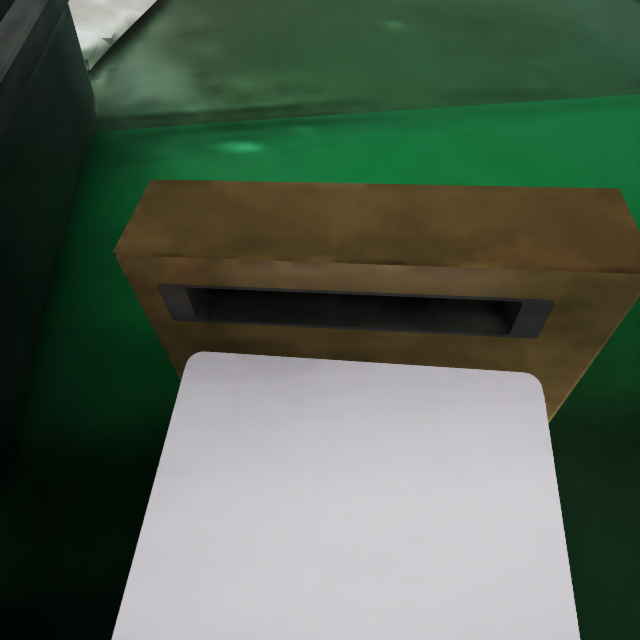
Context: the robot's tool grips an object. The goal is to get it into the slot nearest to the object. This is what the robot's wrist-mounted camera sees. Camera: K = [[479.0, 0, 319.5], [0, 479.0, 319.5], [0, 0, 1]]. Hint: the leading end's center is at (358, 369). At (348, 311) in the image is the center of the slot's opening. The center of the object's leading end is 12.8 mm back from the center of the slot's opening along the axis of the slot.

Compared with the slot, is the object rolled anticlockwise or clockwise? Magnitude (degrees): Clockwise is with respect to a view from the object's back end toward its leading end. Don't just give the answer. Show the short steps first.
Across its leading end, its midline runs from (198, 359) to (529, 381)
Matched to the slot, that would run from (198, 359) to (530, 381)
So it's rolled about 0°
Final answer: 0°

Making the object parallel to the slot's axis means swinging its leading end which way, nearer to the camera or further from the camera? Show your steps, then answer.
If it were straight, the object would be seen about 57° from end-on
It's seen about 65° from end-on
Its back end leans 65 - 57 = 8° further from the camera, so its leading end points nearer to the camera
Final answer: further

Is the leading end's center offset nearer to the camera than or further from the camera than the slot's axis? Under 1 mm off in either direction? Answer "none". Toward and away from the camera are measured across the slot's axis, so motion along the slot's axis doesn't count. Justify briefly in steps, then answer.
Leading end at (358, 369), slot at (348, 311)
Gap along the axis ≈ 12.8 mm
Pushed straight in, it lands at (361, 319)
Its miss has a component of 7.7 px further from the camera
Scale that way ≈ 2.94 px/mm
Offset = 7.7 / 2.94 = 2.6 mm
Final answer: further
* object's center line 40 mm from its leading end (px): (343, 601)
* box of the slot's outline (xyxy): [184, 287, 523, 334]
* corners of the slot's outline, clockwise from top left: (184, 287), (523, 301), (509, 334), (197, 319)
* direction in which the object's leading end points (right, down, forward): [0.10, -0.85, 0.51]
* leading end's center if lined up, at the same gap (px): (344, 361)
